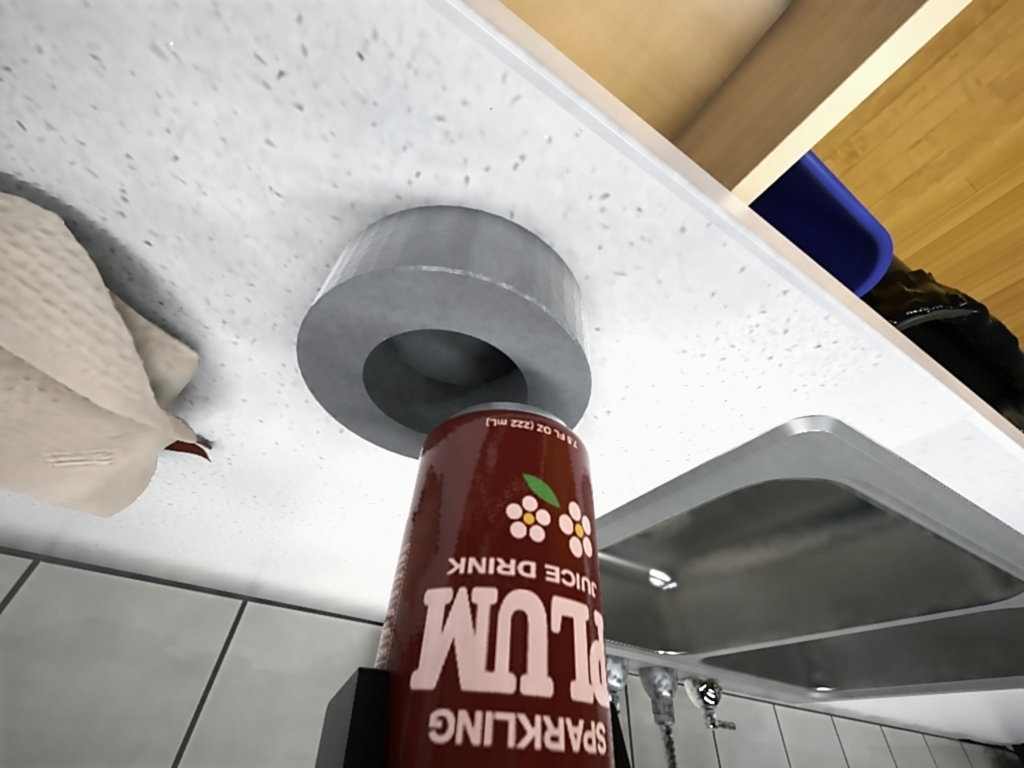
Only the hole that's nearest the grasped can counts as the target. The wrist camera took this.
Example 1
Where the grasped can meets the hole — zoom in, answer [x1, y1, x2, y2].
[220, 188, 800, 768]
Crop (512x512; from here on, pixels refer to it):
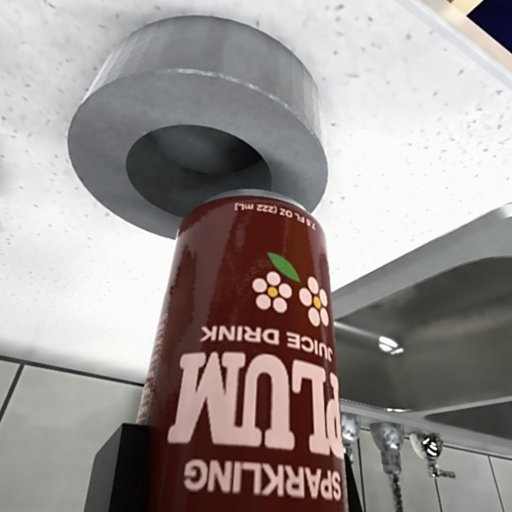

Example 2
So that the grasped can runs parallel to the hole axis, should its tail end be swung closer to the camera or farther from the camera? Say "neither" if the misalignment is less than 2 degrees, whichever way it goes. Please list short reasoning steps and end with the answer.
If it were straight, the grasped can would be seen about 56° from end-on
It's seen about 57° from end-on
Its tail end leans 57 - 56 = 1° farther from the camera, so its leading end points closer to the camera
So: neither

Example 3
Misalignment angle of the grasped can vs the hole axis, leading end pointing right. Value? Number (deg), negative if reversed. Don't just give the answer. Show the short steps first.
Leading end at (253, 223)
50 mm back along its center line: (244, 356)
If it were straight, that would be at (243, 354)
The difference has a component of 1.6 px right
At about 3.14 px/mm, that's 1.6 / 3.14 = 0.5 mm
Its tail end leans asin(0.5 / 50) = 1° that way, so its leading end points left
So: -1
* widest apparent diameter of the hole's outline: 148 px
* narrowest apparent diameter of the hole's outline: 94 px
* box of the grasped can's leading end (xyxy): [194, 187, 312, 252]
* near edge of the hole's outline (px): (202, 125)
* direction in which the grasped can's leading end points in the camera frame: [0.05, -0.76, 0.64]
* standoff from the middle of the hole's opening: 18.0 mm
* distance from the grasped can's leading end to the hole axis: 24.6 mm
